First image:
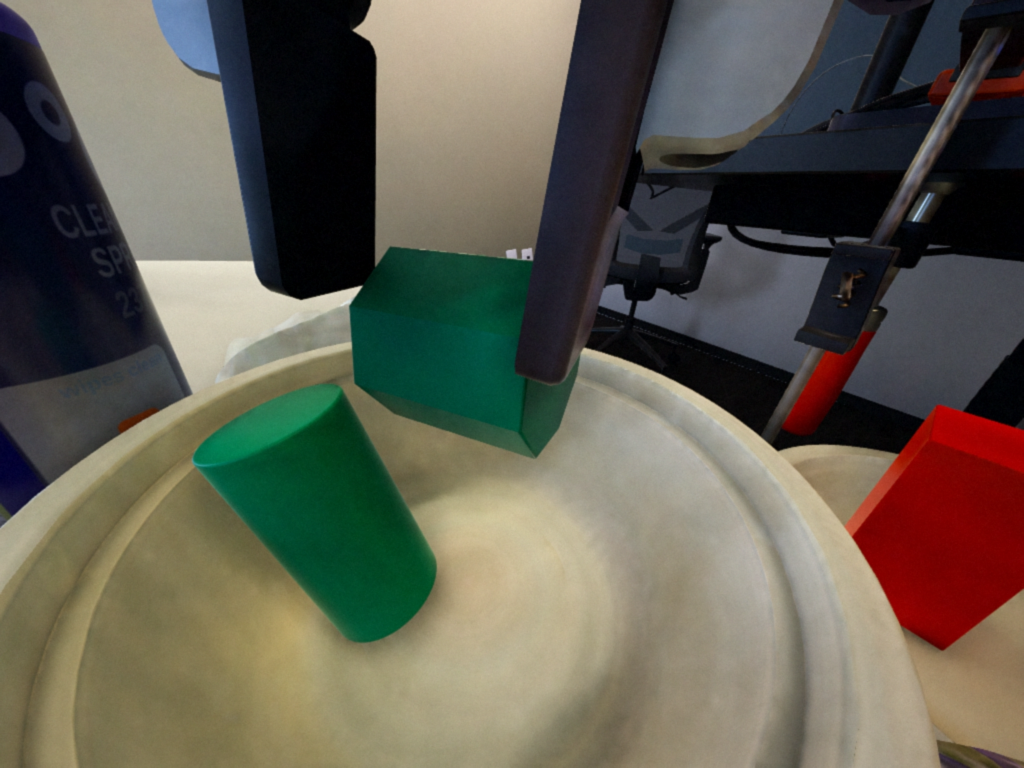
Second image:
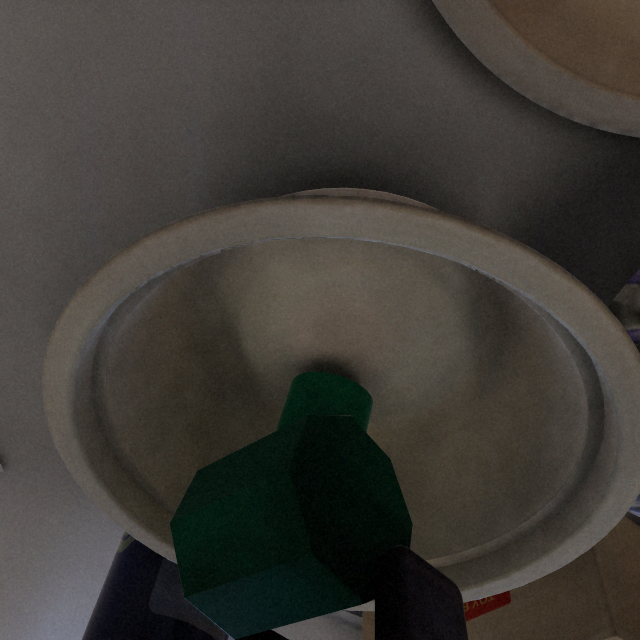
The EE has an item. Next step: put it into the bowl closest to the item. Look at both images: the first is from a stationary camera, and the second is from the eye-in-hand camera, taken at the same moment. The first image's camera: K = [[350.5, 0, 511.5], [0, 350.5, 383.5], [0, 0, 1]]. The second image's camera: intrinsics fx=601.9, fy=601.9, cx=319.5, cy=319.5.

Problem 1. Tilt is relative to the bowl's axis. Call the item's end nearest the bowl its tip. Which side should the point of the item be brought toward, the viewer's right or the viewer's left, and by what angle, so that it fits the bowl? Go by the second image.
The viewer's left, 7°
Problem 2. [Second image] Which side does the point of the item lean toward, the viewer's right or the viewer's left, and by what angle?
The viewer's right, 7°
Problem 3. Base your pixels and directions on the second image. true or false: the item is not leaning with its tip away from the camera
false
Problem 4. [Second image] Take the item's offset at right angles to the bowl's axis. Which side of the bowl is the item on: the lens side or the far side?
the lens side
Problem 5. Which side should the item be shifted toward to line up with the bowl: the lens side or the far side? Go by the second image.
the far side
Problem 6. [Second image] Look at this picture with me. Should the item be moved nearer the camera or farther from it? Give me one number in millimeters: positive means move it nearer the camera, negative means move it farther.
-3.9 mm
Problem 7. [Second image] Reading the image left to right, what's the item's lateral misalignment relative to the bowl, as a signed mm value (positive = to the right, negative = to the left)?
-5.6 mm
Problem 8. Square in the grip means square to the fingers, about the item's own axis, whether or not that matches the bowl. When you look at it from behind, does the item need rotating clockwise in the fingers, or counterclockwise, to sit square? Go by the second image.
counterclockwise
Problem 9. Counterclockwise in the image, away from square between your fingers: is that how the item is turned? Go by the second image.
No
